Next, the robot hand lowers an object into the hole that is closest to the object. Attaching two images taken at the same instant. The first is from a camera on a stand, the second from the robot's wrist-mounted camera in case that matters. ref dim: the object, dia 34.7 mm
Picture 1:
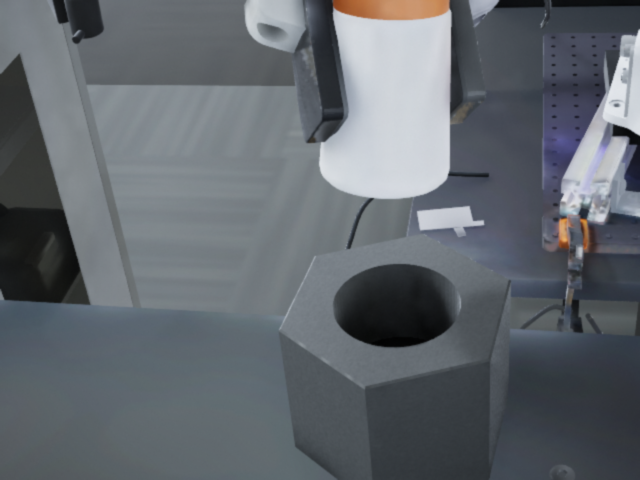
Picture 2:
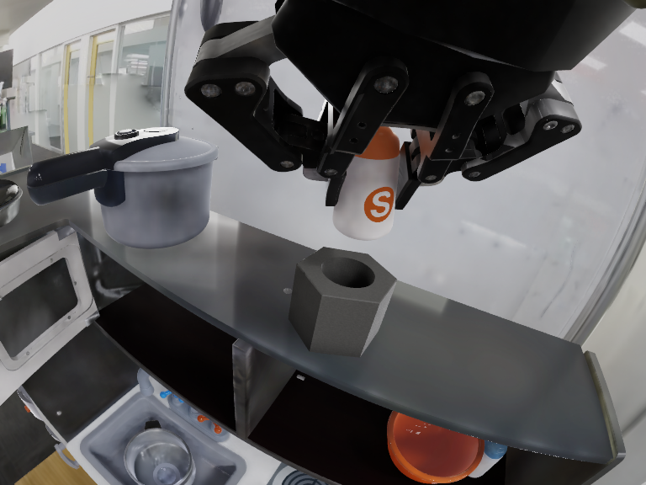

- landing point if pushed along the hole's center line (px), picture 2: (348, 278)
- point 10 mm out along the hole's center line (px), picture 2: (351, 258)
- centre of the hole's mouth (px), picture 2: (348, 271)
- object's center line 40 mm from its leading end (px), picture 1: (389, 30)
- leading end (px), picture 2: (362, 224)
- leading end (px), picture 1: (383, 177)
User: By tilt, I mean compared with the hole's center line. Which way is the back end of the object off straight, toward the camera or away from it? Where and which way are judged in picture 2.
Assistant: Toward the camera, by 12°.
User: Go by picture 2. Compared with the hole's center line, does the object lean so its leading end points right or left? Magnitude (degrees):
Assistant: right, 6°
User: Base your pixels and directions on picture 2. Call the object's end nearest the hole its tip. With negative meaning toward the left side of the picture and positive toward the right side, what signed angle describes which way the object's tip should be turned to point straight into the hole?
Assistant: -6°
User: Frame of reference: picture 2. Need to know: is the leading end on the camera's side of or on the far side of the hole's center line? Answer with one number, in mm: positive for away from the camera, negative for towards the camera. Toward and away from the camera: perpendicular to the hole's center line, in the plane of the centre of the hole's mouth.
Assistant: -8.4
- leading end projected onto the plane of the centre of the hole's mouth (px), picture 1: (390, 285)
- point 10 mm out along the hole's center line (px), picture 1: (394, 276)
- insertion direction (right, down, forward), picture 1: [0.09, 0.80, 0.60]
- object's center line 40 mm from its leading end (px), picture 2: (369, 160)
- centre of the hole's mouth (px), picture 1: (396, 303)
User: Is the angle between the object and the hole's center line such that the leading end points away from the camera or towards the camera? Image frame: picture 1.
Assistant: towards
